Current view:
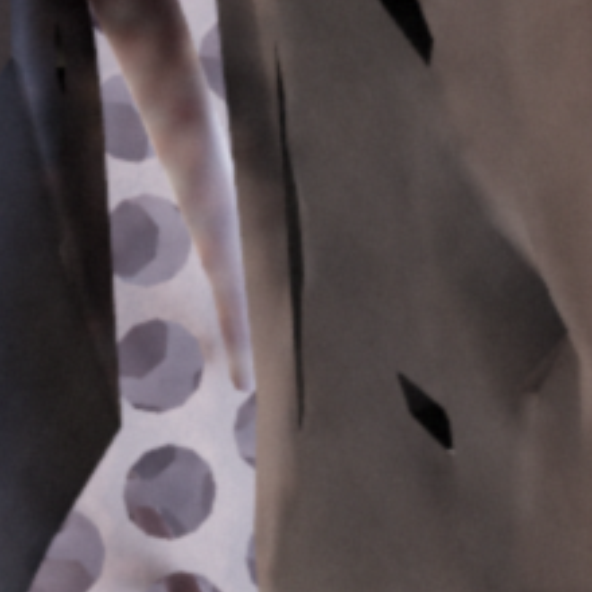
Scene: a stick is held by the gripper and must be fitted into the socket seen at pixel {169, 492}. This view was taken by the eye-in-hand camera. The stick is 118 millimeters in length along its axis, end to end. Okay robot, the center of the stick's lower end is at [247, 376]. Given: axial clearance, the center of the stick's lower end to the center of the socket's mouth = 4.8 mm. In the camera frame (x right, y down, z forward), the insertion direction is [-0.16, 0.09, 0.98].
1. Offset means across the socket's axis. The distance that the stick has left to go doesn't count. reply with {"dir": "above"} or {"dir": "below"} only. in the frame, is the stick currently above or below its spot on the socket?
{"dir": "above"}
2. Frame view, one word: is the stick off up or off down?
up
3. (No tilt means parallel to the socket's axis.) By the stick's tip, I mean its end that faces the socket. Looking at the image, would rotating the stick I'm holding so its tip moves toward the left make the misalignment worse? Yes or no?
No
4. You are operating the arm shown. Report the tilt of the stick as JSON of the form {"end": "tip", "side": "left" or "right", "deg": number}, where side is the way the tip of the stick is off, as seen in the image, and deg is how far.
{"end": "tip", "side": "right", "deg": 9}
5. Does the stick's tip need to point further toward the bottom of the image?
No
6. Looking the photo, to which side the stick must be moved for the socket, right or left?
Left
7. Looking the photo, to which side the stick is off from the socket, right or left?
Right
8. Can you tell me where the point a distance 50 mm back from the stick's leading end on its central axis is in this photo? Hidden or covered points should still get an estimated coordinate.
[206, 257]
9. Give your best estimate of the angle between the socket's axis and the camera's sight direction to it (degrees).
9 degrees
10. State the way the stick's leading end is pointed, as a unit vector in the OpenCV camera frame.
[0.01, 0.30, 0.96]
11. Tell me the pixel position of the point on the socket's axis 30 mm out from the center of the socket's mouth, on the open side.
[203, 547]
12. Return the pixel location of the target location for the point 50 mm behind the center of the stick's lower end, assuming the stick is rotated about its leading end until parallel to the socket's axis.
[348, 437]
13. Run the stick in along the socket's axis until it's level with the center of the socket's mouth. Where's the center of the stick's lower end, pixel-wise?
[241, 372]
